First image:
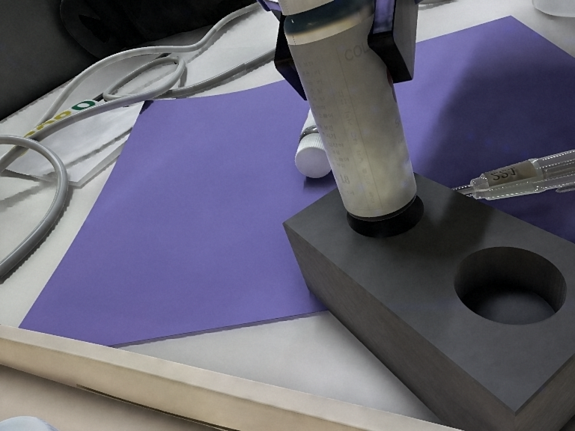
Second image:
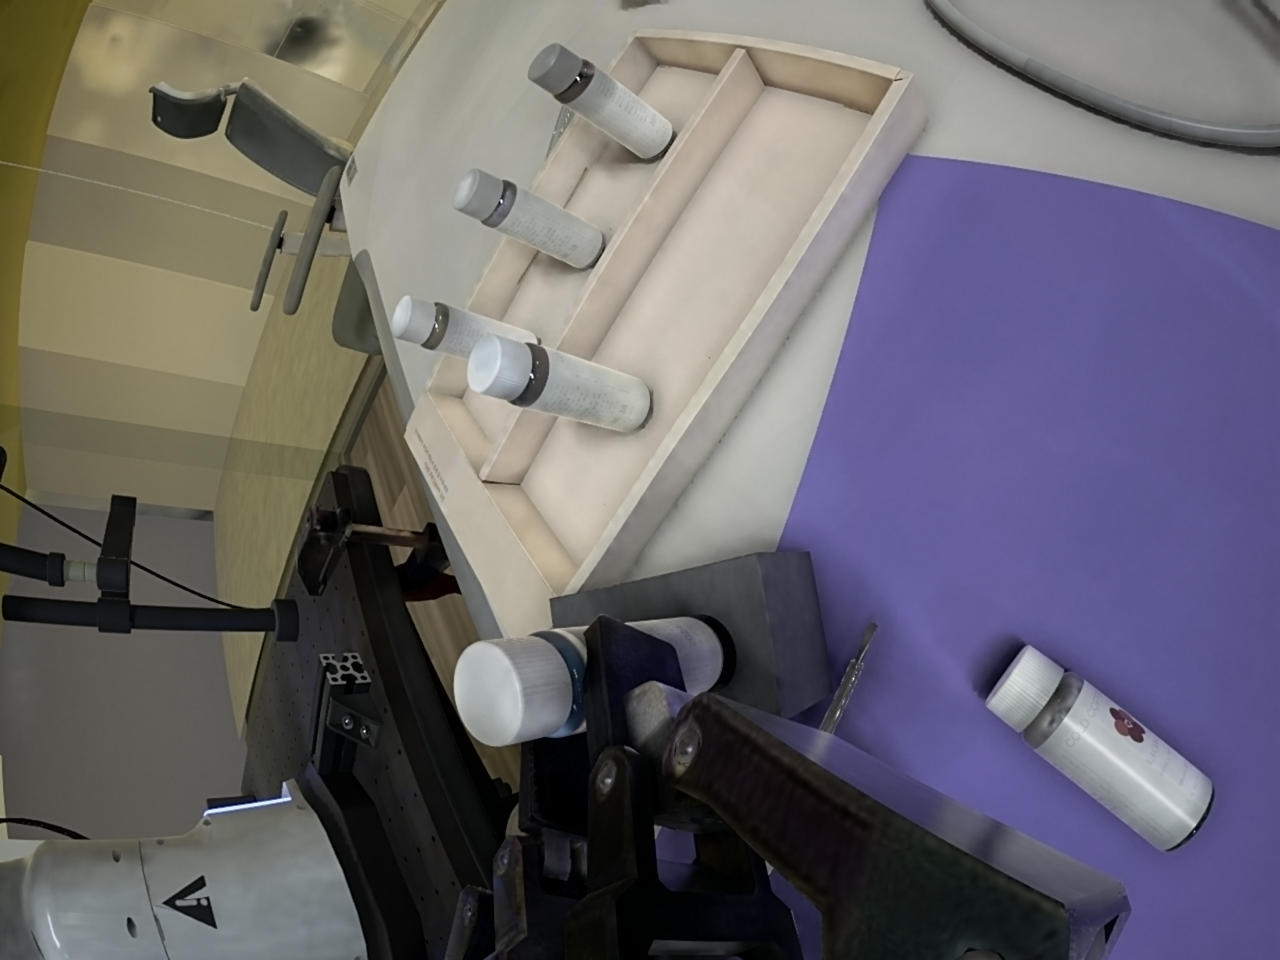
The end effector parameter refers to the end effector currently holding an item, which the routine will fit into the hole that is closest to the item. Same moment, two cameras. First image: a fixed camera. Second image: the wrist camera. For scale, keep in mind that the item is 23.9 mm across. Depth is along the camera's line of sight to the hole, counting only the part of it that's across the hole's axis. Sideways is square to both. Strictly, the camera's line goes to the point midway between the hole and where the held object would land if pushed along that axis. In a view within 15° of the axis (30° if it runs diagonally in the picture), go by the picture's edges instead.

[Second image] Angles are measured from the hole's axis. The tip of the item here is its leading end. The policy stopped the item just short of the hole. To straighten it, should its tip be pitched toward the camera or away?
Its tip should be pitched toward the camera.
